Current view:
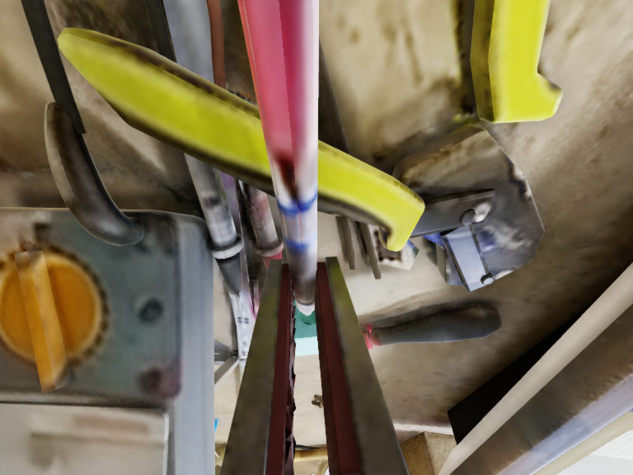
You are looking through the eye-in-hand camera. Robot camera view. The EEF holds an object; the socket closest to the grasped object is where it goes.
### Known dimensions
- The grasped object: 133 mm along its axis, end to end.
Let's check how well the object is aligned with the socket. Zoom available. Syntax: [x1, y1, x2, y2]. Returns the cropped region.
[250, 250, 350, 350]
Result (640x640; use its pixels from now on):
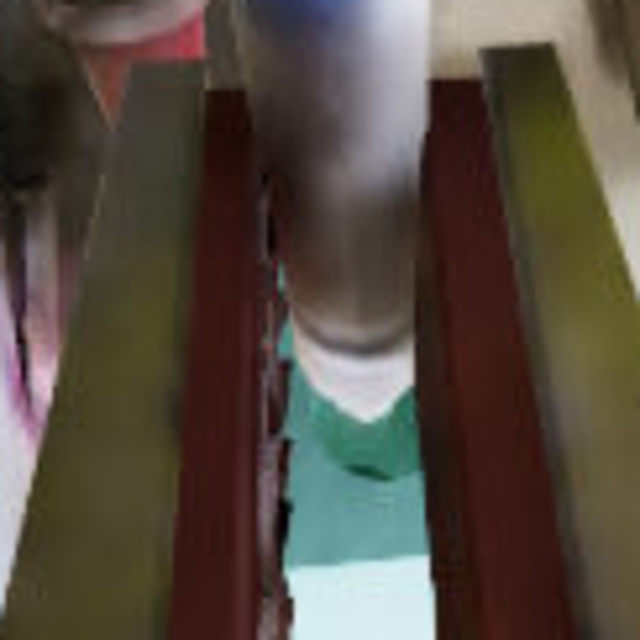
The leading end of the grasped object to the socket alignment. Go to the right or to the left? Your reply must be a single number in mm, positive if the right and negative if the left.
1.0
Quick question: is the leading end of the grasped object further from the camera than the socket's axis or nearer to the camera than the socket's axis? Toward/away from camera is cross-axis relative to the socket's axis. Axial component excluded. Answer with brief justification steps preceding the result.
Leading end at (366, 407), socket at (382, 408)
Gap along the axis ≈ 5.9 mm
Pushed straight in, it lands at (361, 434)
Its miss has a component of 30.0 px nearer to the camera
Scale that way ≈ 15.24 px/mm
Offset = 30.0 / 15.24 = 2.0 mm
=> Nearer
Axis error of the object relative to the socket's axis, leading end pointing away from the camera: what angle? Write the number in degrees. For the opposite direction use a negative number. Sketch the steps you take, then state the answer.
Leading end at (366, 407)
30 mm back along its center line: (348, 194)
If it were straight, that would be at (408, 213)
The difference has a component of 5.4 px further from the camera
At about 20.17 px/mm, that's 5.4 / 20.17 = 0.3 mm
Its tail end leans asin(0.3 / 30) = 1° that way, so its leading end points nearer to the camera
=> -1
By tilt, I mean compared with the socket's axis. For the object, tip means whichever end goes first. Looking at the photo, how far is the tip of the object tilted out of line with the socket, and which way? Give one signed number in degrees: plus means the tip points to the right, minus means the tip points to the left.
6°
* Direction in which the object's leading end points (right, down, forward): [0.00, 0.60, 0.80]
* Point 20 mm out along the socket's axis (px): (409, 302)
